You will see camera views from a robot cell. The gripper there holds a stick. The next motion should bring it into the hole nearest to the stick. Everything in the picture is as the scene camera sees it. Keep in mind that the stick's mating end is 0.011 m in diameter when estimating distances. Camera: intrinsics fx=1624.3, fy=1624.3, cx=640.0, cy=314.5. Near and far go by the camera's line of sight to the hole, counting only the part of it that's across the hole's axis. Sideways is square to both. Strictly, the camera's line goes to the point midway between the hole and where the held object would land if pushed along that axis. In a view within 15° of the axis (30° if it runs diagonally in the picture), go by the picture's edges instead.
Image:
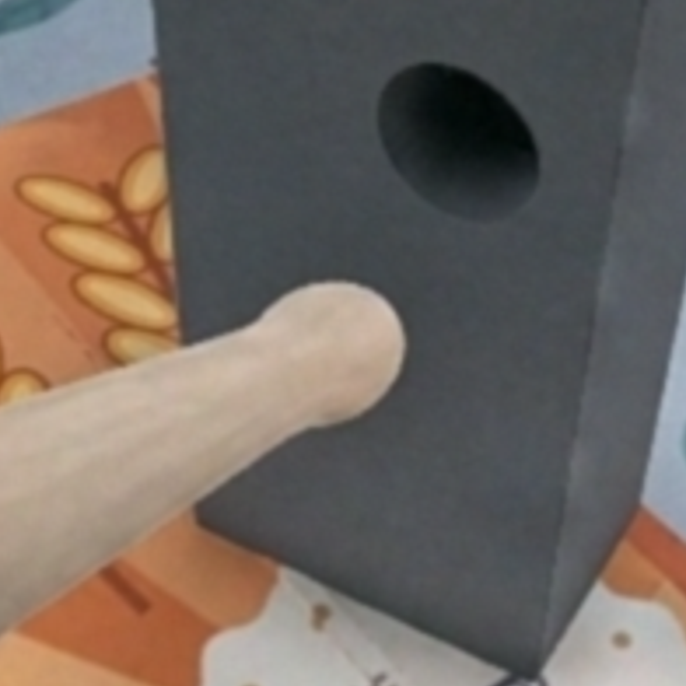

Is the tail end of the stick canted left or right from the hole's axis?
Left
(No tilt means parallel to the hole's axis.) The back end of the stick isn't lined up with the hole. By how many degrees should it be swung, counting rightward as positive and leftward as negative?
+16°
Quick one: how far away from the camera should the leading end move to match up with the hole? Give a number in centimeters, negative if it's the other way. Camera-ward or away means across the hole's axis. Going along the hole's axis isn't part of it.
-0.32
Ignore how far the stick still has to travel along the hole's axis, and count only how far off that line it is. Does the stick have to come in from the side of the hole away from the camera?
Yes
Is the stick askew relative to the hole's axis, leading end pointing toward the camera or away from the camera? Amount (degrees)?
Away, 9°
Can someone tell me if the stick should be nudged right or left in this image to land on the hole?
It should be nudged left.
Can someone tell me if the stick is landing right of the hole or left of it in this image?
It's landing right of it.
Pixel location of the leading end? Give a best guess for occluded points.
x=382, y=325
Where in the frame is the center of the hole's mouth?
x=457, y=145
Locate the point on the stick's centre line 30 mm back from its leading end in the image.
x=107, y=460
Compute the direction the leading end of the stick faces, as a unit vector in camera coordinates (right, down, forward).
[0.50, -0.30, 0.81]
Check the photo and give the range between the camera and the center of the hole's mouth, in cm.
14.7 cm
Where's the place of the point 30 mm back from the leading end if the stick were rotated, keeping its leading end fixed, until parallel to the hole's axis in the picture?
x=162, y=576
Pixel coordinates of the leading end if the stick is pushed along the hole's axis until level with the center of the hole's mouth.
x=486, y=205
